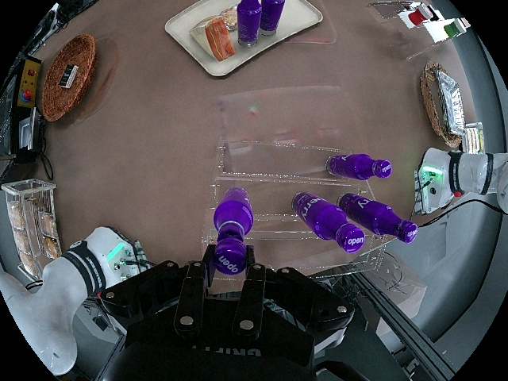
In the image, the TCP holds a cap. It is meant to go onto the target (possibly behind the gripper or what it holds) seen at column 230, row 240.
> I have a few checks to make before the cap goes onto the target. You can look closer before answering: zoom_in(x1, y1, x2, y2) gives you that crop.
zoom_in(180, 200, 280, 300)
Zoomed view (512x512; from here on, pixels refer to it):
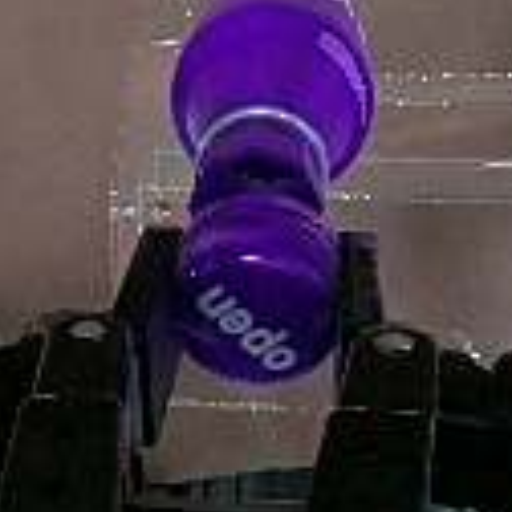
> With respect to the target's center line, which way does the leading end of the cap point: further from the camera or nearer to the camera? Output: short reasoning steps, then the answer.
If it were straight, the cap would be seen about 28° from end-on
It's seen about 36° from end-on
Its rear end leans 36 - 28 = 8° further from the camera, so its leading end points nearer to the camera
Answer: nearer
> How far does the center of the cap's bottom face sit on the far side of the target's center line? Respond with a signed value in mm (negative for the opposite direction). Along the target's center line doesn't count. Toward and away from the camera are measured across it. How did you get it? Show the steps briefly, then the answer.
Leading end at [261, 263], target at [255, 208]
Gap along the axis ≈ 6.6 mm
Pushed straight on, it lands at [263, 246]
Its miss has a component of 36.8 px further from the camera
Scale that way ≈ 4.98 px/mm
Offset = 36.8 / 4.98 = 7.4 mm
Answer: 7.4
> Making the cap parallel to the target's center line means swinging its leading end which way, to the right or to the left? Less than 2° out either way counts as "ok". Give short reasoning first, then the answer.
Leading end at [261, 263]
10 mm back along its center line: [256, 298]
If it were straight, that would be at [258, 291]
The difference has a component of 0.3 px to the left
At about 6.09 px/mm, that's 0.3 / 6.09 = 0.0 mm
Its rear end leans asin(0.0 / 10) = 0° that way
Answer: ok
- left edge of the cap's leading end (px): [178, 250]
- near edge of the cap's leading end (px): [270, 193]
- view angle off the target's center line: 24°
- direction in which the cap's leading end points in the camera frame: [-0.03, -0.29, 0.96]
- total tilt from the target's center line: 8°
